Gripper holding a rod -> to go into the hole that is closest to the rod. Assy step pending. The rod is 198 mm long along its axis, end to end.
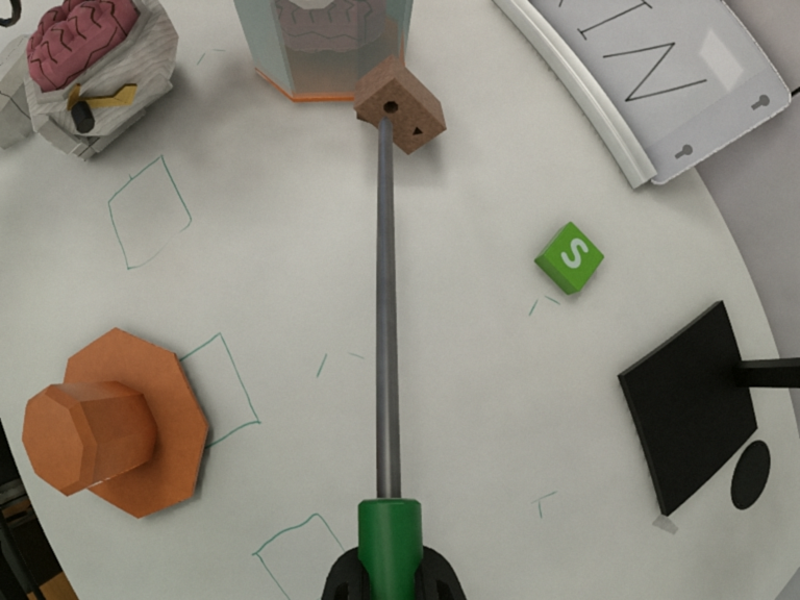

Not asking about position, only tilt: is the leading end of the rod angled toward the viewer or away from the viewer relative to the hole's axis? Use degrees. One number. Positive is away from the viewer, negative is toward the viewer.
0.4
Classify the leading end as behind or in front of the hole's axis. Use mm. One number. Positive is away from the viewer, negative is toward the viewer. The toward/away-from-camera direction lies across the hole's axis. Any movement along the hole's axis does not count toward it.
-2
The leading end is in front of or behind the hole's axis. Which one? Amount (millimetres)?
2 mm in front
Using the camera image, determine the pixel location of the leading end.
(385, 117)
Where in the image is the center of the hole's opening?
(390, 107)
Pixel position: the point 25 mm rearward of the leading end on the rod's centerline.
(385, 149)
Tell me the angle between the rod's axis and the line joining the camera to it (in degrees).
32.6
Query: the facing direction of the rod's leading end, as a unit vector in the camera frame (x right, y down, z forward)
[-0.03, -0.85, 0.52]
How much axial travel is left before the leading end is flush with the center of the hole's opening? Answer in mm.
12 mm
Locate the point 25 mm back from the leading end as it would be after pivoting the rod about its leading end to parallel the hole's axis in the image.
(386, 150)
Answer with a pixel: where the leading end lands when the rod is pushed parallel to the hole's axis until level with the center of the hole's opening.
(384, 104)
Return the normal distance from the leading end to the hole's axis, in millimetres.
3
